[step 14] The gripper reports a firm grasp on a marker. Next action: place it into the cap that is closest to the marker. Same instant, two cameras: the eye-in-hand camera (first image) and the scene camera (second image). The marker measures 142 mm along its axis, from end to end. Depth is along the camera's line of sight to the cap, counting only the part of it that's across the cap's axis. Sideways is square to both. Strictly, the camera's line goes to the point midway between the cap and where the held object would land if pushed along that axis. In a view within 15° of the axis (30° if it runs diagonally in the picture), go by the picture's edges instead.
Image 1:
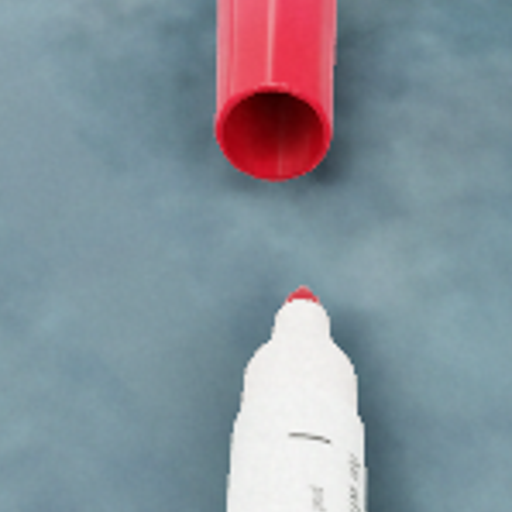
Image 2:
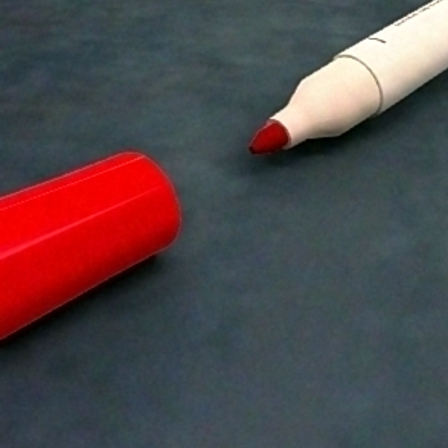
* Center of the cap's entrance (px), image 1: (273, 135)
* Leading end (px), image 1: (302, 291)
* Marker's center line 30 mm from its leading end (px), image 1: (297, 460)
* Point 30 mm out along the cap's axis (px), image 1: (267, 305)
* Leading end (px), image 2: (252, 150)
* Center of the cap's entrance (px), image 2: (144, 200)
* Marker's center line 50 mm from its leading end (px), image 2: (429, 41)
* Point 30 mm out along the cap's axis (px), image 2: (295, 131)
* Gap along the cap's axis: 24 mm
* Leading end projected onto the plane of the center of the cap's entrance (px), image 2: (125, 207)
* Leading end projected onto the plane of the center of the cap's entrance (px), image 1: (304, 157)

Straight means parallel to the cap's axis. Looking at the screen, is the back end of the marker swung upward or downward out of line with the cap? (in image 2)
upward

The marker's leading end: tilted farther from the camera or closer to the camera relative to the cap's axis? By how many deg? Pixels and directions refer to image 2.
Farther, 7°

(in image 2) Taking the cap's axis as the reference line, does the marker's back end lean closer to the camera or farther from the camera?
Closer

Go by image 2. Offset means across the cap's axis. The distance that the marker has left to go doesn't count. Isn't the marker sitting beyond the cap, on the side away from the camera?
Yes

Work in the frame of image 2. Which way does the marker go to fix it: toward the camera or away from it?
Toward the camera, 5 mm.

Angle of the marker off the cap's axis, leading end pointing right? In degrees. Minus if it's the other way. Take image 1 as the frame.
+1

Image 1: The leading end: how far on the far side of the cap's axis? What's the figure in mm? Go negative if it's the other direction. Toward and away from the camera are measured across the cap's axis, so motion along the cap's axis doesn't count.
+3
